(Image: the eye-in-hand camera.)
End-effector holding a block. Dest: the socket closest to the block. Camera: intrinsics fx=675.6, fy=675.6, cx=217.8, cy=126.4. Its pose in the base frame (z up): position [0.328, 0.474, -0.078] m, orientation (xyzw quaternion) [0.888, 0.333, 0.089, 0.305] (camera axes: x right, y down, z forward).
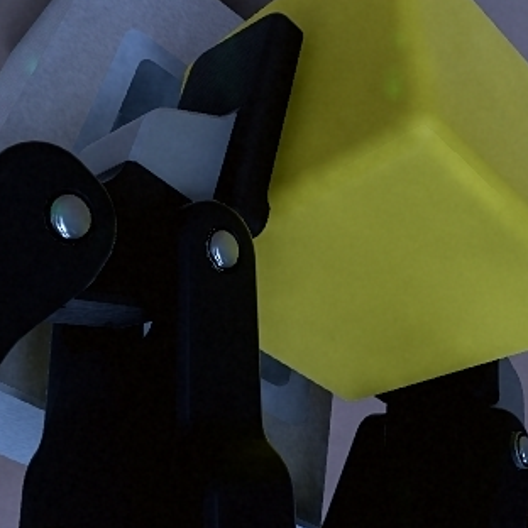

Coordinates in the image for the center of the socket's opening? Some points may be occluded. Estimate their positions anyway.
[211, 213]
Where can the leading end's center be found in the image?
[259, 227]
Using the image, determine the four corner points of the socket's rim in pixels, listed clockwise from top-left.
[142, 53], [317, 178], [287, 392], [54, 265]
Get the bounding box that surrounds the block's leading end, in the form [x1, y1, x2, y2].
[132, 67, 346, 407]
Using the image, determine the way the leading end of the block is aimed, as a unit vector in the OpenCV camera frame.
[-0.69, 0.46, 0.56]
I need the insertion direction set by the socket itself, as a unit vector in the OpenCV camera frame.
[-0.62, 0.43, 0.66]
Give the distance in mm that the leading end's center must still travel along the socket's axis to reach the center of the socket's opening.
10.6 mm
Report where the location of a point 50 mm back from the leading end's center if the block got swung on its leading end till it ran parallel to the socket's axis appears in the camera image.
[494, 110]
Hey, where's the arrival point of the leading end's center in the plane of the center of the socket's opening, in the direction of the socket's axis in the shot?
[225, 245]
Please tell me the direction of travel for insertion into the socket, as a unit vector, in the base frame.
[0.00, -0.97, -0.24]
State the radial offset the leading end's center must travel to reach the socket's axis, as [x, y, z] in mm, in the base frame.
[-4.9, 1.2, -4.7]
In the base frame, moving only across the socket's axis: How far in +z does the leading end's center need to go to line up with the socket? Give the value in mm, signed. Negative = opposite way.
-4.7
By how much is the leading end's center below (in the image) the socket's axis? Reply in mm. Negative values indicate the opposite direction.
6.8
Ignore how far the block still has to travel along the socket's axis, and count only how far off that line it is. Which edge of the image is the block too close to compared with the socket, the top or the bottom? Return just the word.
bottom
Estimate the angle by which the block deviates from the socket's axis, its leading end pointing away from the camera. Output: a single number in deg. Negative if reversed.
-7.8
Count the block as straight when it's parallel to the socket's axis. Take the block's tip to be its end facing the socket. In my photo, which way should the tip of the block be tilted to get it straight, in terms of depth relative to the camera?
Away from the camera
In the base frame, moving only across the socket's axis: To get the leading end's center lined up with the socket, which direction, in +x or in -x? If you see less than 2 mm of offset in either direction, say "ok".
-x
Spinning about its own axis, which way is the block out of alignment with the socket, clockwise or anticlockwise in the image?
It's out anticlockwise.
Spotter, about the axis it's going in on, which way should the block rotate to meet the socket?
Clockwise
